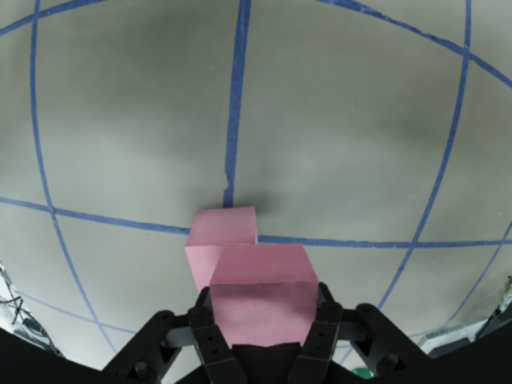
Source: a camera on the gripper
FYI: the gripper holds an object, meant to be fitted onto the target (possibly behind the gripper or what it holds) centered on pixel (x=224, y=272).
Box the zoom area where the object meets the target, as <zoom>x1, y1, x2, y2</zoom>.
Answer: <zoom>100, 124, 360, 384</zoom>
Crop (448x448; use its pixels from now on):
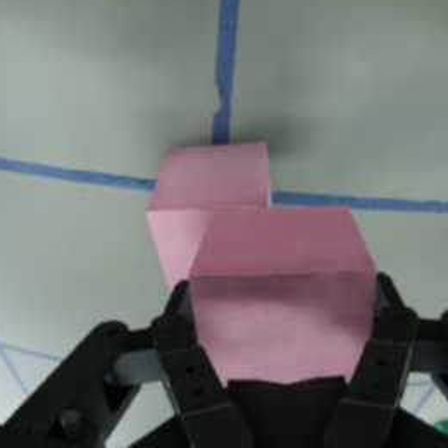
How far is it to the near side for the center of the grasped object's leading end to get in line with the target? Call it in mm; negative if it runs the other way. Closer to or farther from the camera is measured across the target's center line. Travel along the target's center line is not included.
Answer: -12.1
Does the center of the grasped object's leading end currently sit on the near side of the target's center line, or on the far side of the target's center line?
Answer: Near side
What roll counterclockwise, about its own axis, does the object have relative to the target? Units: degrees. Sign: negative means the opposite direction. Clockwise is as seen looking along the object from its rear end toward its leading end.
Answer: -2.3
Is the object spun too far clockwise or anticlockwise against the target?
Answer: clockwise
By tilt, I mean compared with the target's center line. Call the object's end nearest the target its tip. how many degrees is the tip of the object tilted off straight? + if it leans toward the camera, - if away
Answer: -16.3°
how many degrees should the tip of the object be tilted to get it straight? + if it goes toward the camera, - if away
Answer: +16.3°
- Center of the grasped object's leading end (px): [282, 265]
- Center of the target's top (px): [213, 255]
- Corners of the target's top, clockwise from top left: [143, 210], [267, 204], [276, 291], [170, 294]
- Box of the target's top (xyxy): [143, 204, 276, 294]
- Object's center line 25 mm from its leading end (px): [283, 294]
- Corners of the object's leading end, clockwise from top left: [212, 209], [347, 204], [344, 312], [222, 317]
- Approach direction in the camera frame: [-0.01, -0.42, 0.91]
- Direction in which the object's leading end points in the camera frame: [0.01, -0.15, 0.99]
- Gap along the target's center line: 17.2 mm
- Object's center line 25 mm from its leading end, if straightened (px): [284, 307]
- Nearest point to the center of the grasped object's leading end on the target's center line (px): [210, 279]
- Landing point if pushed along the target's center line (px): [280, 240]
